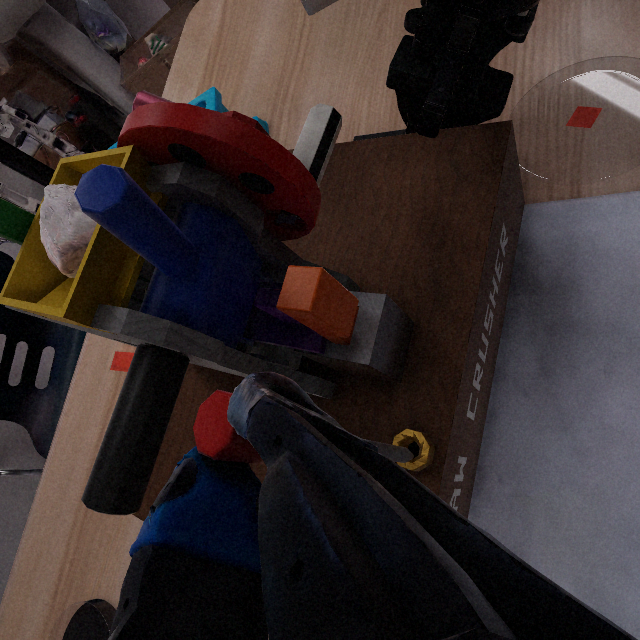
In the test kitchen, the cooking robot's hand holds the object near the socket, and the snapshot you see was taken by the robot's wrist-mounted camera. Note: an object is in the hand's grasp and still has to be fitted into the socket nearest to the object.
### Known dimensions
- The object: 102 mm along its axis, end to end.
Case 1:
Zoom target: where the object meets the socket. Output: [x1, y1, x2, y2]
[370, 410, 470, 510]
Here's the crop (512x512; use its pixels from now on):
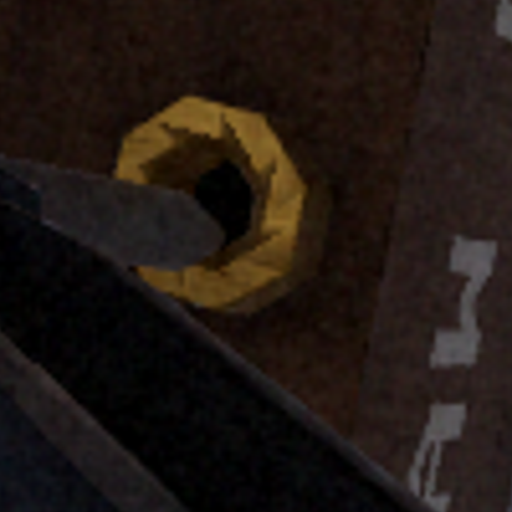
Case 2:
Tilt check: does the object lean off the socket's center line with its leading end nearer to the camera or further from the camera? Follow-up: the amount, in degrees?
nearer, 9°
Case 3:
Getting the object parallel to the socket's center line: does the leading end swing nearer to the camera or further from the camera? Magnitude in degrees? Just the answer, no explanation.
further, 9°
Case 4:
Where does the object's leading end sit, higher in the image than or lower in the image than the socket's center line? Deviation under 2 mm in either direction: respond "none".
lower
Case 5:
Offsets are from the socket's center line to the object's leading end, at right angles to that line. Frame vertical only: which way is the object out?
Toward the bottom
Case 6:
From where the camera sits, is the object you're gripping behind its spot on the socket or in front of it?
In front
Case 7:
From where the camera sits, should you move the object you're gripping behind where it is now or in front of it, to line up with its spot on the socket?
Behind
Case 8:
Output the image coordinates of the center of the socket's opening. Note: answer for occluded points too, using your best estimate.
(203, 201)
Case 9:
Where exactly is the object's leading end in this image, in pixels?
(213, 236)
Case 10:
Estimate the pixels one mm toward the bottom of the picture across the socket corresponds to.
12.7
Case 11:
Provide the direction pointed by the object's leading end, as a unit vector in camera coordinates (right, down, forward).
[0.61, 0.31, 0.73]
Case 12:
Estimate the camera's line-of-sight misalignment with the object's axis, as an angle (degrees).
26°
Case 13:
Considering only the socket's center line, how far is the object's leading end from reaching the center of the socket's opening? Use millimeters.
2.6 mm
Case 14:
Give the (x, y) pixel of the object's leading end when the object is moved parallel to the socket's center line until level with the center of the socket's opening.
(223, 238)
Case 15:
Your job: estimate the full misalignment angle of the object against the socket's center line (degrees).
9°
